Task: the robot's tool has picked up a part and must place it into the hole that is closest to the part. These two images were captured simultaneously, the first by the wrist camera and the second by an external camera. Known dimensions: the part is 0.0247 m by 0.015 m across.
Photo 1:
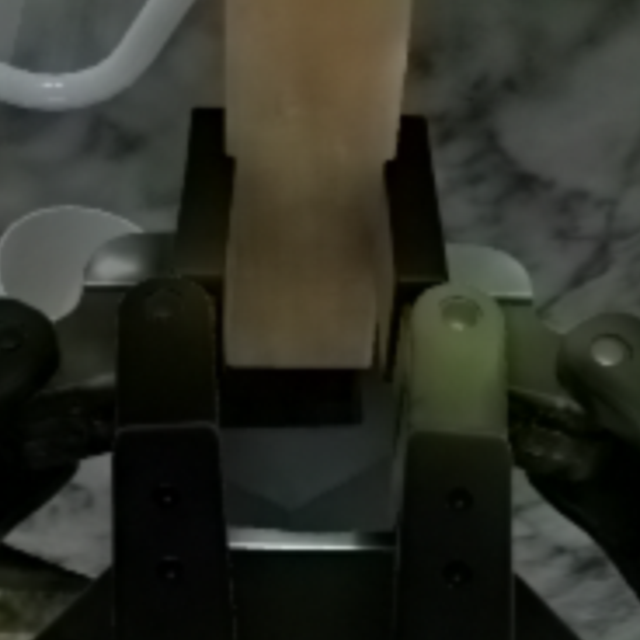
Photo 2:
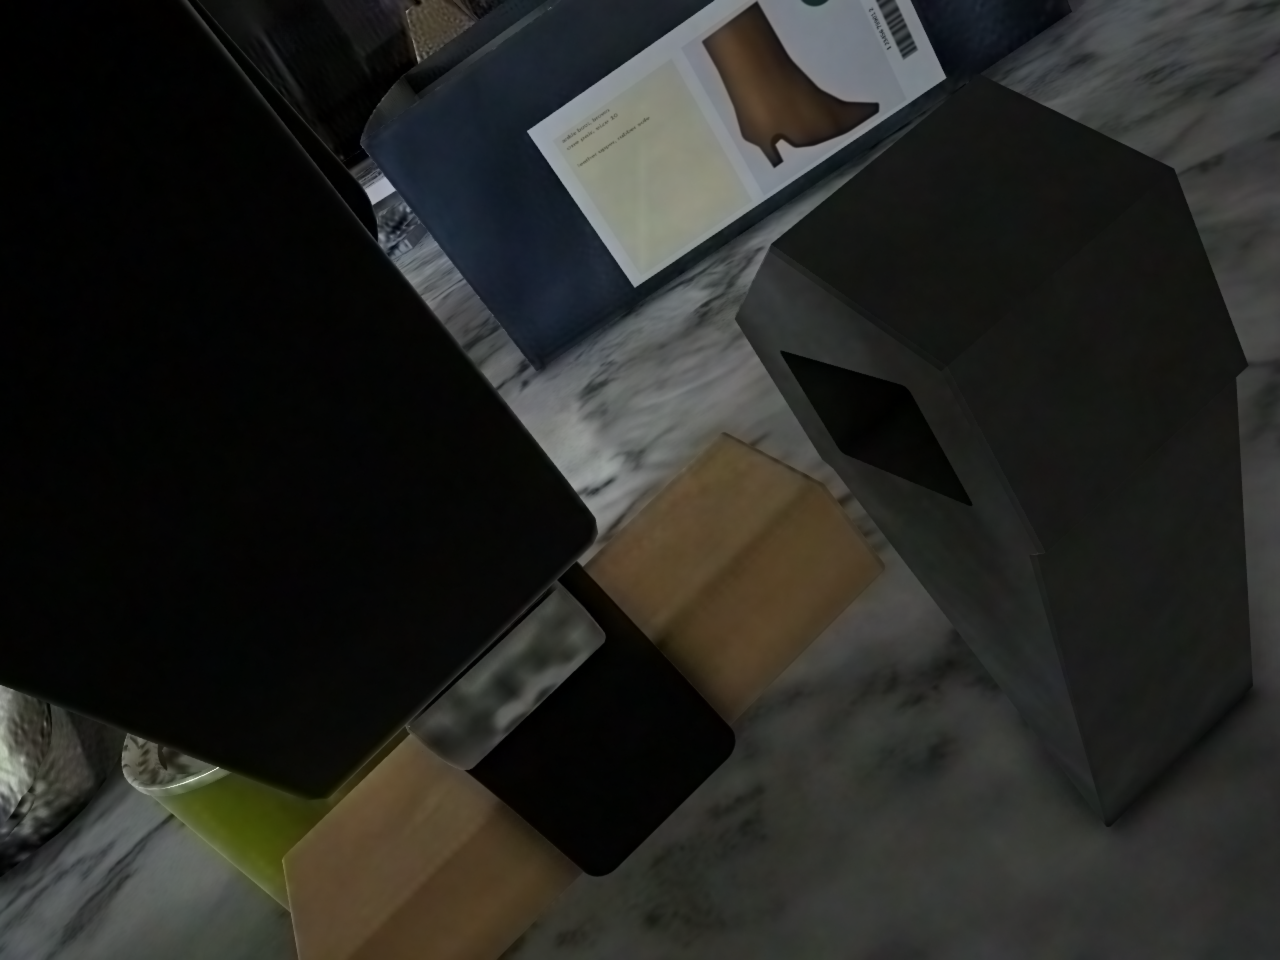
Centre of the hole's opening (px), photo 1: (284, 386)
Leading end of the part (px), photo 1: (298, 336)
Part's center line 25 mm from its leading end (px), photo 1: (303, 232)
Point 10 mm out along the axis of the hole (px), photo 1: (285, 353)
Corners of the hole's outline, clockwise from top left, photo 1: (209, 348), (356, 345), (364, 425), (208, 428)
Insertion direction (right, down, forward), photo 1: [-0.06, 0.68, 0.74]
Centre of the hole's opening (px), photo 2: (870, 423)
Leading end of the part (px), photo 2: (801, 494)
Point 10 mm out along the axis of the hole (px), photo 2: (808, 476)
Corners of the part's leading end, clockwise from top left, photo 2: (722, 428), (824, 481), (890, 568), (783, 505)
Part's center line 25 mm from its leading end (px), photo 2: (653, 640)
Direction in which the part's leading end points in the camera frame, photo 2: [0.72, -0.69, 0.10]
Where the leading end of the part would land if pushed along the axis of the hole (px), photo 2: (868, 436)
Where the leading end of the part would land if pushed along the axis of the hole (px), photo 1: (297, 373)

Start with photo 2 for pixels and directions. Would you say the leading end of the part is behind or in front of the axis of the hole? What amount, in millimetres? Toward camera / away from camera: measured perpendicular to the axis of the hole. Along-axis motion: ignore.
Behind, 3.4 mm

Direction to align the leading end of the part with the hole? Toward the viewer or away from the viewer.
Toward

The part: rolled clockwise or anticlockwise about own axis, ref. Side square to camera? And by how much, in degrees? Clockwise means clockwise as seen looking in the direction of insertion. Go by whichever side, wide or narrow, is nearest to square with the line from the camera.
Clockwise, 34°

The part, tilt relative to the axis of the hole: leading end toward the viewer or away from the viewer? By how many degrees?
Toward, 3°

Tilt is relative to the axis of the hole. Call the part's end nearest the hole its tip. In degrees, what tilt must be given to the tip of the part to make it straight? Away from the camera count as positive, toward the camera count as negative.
+3°

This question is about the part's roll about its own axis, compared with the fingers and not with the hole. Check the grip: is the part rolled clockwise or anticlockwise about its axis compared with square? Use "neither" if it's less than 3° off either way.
neither

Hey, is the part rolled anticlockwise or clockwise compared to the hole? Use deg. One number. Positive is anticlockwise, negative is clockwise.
-1
